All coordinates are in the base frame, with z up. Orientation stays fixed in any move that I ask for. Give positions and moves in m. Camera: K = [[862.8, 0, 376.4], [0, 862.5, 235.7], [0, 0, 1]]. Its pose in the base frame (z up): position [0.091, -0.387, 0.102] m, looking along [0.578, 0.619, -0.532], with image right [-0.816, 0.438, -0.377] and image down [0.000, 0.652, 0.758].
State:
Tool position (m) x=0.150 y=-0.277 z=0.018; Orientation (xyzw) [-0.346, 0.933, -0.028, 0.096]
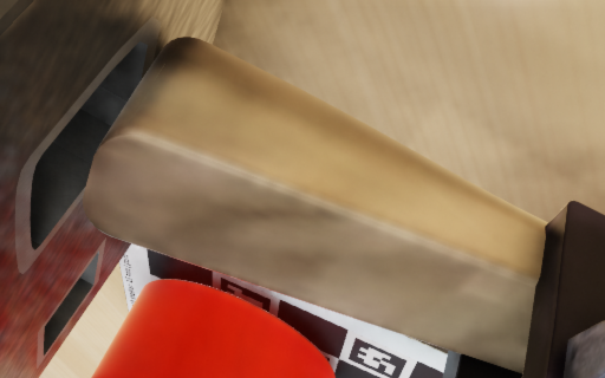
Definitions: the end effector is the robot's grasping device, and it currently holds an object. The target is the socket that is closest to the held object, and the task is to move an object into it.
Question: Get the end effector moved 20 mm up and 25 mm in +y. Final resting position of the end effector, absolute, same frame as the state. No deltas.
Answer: x=0.150 y=-0.252 z=0.038
